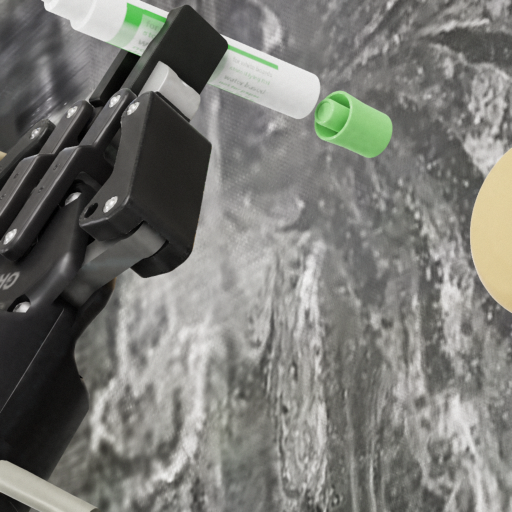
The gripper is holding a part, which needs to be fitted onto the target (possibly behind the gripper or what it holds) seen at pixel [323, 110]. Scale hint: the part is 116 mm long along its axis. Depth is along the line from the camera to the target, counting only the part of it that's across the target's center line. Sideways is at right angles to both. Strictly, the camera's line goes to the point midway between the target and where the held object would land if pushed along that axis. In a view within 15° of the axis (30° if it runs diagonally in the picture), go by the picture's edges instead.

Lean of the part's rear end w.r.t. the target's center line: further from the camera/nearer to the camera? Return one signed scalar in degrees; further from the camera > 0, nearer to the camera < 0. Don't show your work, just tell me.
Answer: 6.3

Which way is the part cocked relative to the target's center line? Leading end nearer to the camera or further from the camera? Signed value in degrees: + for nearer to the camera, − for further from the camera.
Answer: 6.3

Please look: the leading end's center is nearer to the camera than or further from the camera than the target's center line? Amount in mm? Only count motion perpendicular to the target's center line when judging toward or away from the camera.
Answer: 6.7 mm further

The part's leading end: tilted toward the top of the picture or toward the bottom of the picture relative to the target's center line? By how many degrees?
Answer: 2.4 degrees up

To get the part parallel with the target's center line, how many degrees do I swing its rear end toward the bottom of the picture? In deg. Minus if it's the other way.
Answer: -2.4
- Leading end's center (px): (306, 96)
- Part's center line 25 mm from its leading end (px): (249, 73)
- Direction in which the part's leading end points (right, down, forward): [0.80, 0.27, 0.54]
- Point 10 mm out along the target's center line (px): (303, 101)
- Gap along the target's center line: 4.3 mm
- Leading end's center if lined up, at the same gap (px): (314, 106)
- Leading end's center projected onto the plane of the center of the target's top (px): (314, 101)
